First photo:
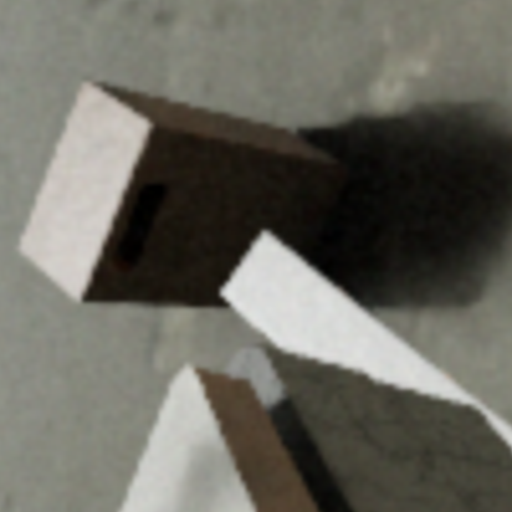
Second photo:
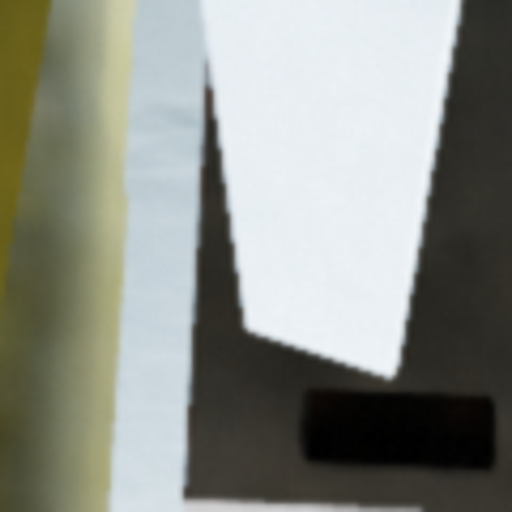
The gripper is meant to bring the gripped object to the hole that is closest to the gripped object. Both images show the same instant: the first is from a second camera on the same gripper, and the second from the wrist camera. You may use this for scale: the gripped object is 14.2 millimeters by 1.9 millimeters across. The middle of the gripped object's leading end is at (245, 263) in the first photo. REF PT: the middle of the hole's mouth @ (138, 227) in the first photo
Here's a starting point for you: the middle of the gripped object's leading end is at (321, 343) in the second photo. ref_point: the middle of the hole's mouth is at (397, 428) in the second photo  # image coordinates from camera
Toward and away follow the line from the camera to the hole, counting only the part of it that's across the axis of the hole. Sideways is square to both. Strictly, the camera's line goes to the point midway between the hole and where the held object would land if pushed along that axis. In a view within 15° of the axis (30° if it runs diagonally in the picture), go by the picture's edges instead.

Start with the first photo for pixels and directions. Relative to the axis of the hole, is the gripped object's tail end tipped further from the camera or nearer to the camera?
Nearer
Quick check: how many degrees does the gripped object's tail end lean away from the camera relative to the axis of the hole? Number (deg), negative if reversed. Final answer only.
-6
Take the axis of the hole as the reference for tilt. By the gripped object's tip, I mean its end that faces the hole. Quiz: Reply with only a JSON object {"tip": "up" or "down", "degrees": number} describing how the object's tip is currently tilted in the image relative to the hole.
{"tip": "up", "degrees": 4}
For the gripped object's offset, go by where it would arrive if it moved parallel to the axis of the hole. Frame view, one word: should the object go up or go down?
down
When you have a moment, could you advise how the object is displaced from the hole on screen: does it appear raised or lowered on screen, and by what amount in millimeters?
Raised, 6.5 mm
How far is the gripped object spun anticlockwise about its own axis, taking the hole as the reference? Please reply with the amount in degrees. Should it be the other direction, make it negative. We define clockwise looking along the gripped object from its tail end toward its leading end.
-15
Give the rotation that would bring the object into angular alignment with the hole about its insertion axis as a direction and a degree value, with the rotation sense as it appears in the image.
anticlockwise 15 deg
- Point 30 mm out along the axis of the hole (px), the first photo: (237, 302)
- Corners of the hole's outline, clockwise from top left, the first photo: (144, 181), (169, 185), (133, 271), (108, 270)
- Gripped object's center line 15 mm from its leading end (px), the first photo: (294, 305)
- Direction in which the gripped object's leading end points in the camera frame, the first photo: [-0.70, -0.48, 0.53]
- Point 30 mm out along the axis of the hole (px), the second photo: (396, 343)
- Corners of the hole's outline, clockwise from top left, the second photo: (301, 388), (495, 396), (496, 470), (299, 461)
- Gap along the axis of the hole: 27.9 mm
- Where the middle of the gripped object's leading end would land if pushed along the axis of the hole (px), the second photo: (328, 423)
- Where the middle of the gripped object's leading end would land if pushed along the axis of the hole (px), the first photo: (152, 196)
